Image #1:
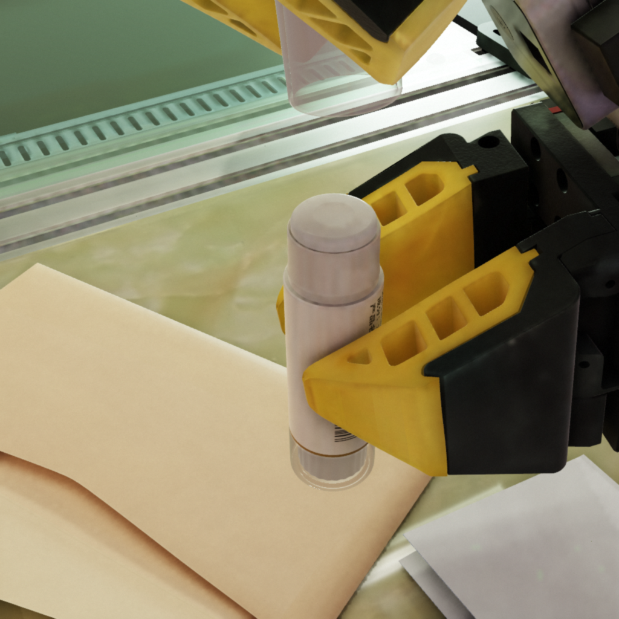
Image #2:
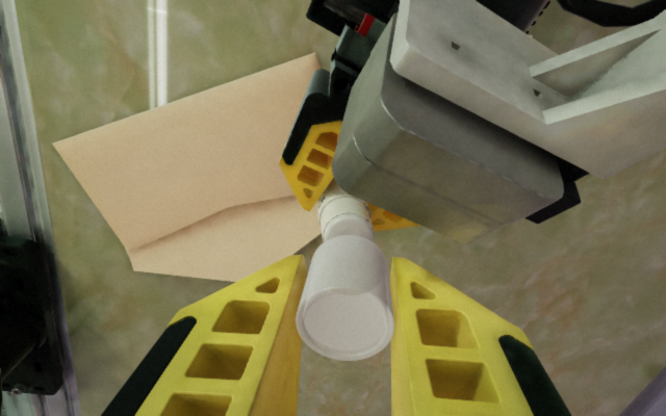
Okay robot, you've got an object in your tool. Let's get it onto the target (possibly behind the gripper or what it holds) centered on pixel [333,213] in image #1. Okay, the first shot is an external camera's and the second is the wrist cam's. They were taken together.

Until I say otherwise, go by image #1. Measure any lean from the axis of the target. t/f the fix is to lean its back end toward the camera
true
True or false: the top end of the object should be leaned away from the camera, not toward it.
False
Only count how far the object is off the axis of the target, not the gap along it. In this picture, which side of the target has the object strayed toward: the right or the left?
It has strayed toward the right.
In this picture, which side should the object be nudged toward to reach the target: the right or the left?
It should be nudged toward the left.
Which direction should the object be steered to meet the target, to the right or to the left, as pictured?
It should be steered to the left.
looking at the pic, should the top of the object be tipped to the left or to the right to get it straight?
right
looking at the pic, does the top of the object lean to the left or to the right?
left
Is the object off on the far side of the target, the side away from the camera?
Yes
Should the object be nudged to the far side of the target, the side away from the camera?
No
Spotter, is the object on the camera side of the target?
No
